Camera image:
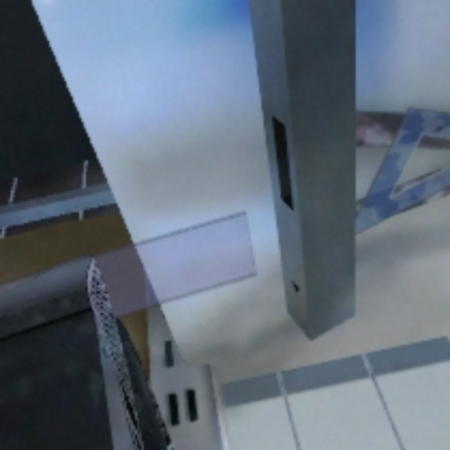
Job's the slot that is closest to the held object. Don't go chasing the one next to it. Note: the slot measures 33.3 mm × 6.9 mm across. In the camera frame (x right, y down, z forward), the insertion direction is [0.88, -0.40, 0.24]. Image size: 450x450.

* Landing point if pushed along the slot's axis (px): (306, 216)
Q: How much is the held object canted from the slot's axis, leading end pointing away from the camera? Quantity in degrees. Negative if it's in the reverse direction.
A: -10
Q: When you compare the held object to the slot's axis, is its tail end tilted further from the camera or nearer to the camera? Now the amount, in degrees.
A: Further, 10°
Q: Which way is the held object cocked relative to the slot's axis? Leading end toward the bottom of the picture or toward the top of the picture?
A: Down
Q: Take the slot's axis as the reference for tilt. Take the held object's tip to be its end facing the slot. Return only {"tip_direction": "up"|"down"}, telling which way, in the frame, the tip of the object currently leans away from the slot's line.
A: {"tip_direction": "down"}
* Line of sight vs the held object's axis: 84°
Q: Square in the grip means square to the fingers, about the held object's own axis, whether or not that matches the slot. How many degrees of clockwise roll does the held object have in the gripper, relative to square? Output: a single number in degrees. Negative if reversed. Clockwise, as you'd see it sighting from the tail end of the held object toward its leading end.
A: 2
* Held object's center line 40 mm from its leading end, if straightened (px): (126, 309)
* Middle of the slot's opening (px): (283, 165)
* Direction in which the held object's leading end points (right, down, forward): [0.96, -0.27, 0.05]
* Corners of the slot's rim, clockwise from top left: (271, 114), (285, 125), (293, 211), (281, 199)
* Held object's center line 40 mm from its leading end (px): (118, 284)
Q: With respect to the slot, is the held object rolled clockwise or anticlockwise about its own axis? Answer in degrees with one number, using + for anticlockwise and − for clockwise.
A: -2
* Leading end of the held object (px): (251, 245)
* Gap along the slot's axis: 19.5 mm
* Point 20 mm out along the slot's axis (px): (225, 193)
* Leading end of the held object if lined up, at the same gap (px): (227, 192)
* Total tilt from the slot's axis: 14°
